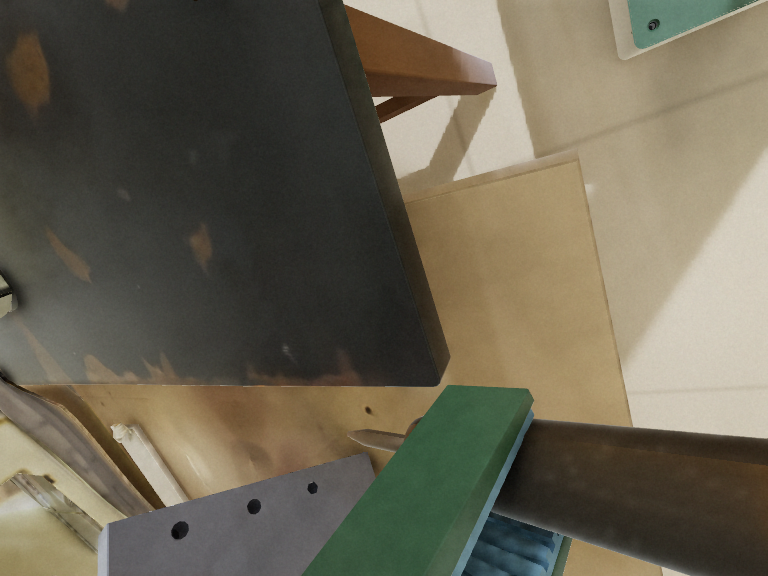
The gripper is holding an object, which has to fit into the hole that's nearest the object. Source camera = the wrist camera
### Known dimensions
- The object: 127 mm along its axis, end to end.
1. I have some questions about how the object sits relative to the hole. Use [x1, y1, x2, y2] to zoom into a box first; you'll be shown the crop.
[210, 350, 410, 550]
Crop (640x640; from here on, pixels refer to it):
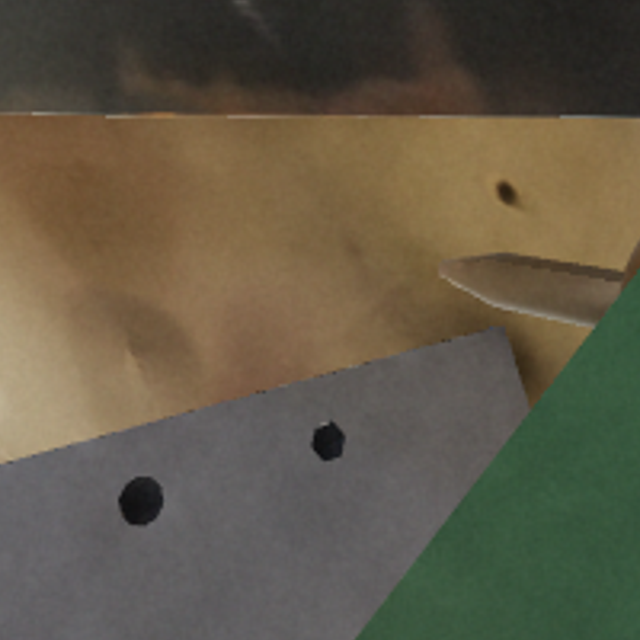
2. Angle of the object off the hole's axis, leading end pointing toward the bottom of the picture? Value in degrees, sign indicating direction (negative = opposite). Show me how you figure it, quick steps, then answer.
Leading end at (444, 268)
20 mm back along its center line: (552, 288)
If it were straight, that would be at (540, 203)
The difference has a component of 72.1 px toward the bottom of the picture
At about 9.03 px/mm, that's 72.1 / 9.03 = 8.0 mm
Its back end leans asin(8.0 / 20) = 24° that way, so its leading end points toward the top of the picture
Answer: -24
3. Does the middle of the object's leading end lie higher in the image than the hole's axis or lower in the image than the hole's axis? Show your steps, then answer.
Leading end at (444, 268), hole at (141, 501)
Gap along the axis ≈ 93.5 mm
Pushed straight in, it lands at (146, 472)
Its miss has a component of 29.5 px toward the top of the picture
Scale that way ≈ 7.01 px/mm
Offset = 29.5 / 7.01 = 4.2 mm
Answer: Higher
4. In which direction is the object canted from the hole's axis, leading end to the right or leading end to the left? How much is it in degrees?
8° left
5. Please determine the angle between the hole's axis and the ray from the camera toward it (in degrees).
23
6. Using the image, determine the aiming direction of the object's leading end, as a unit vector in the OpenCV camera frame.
[-0.64, 0.18, 0.75]
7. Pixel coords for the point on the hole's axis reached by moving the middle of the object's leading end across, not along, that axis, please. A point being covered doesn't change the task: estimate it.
(443, 304)
